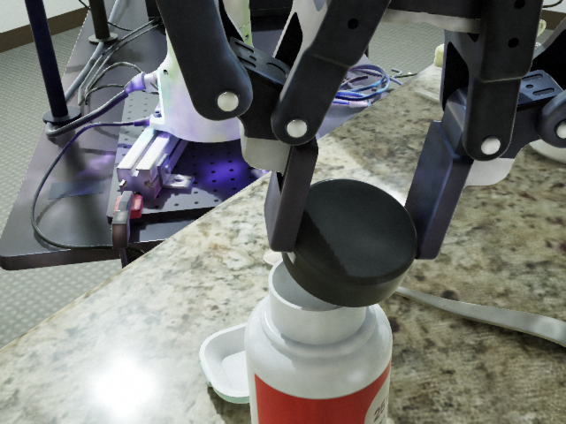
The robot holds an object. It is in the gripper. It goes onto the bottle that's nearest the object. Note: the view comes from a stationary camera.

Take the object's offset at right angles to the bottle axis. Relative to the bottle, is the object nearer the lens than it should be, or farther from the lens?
Farther
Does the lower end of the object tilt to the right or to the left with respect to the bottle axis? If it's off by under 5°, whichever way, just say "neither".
Left
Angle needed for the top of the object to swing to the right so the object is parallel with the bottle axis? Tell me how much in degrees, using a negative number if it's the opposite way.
-13
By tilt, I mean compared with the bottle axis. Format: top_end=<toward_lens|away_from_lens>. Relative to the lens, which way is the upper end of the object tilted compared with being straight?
top_end=toward_lens
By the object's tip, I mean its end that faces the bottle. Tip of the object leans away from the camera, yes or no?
Yes
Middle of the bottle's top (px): (317,278)
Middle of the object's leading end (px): (343,253)
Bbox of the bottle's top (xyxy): [268, 249, 366, 311]
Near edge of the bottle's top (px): (316,311)
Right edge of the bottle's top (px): (367,278)
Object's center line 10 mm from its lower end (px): (350,234)
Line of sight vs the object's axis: 39°
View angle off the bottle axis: 51°
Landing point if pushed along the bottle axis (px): (342,276)
